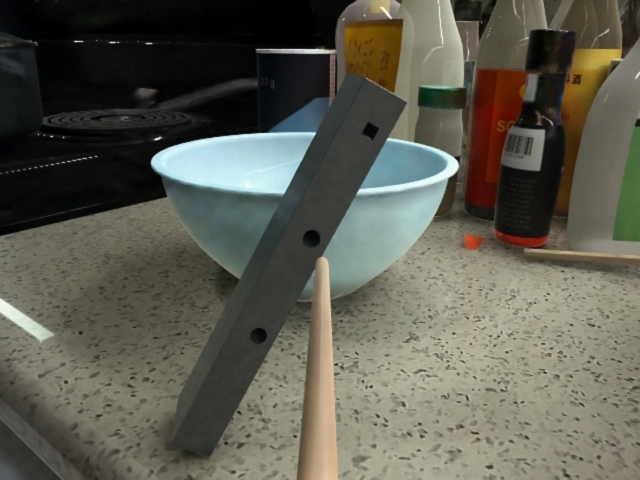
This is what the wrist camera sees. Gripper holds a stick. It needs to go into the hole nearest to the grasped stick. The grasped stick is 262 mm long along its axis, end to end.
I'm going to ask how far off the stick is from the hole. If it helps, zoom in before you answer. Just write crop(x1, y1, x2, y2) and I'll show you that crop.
crop(270, 210, 390, 330)
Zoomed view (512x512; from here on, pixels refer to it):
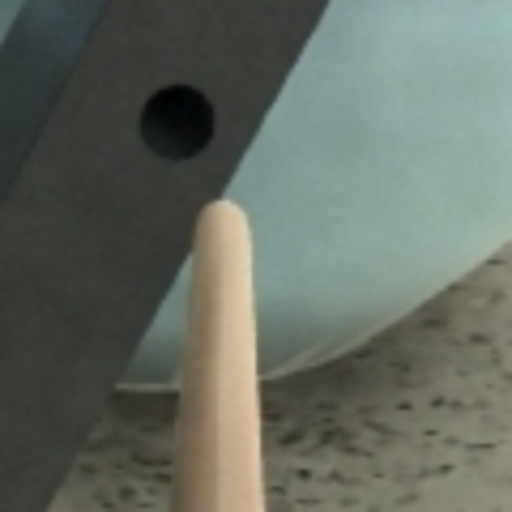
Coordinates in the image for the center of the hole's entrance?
(177, 122)
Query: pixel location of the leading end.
(222, 216)
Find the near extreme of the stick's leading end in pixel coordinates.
(214, 195)
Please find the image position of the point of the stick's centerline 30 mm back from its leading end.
(218, 412)
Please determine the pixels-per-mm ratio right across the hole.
12.8
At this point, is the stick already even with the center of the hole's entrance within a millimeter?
No
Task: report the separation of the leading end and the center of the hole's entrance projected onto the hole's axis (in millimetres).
23.6 mm
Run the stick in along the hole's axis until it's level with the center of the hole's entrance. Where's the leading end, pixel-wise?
(178, 104)
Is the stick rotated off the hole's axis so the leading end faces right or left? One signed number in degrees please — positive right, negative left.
8
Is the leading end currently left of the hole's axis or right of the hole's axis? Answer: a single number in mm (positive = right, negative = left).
0.6
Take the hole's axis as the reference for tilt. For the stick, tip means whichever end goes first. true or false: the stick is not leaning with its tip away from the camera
false
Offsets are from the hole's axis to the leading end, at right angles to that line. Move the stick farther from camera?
Yes
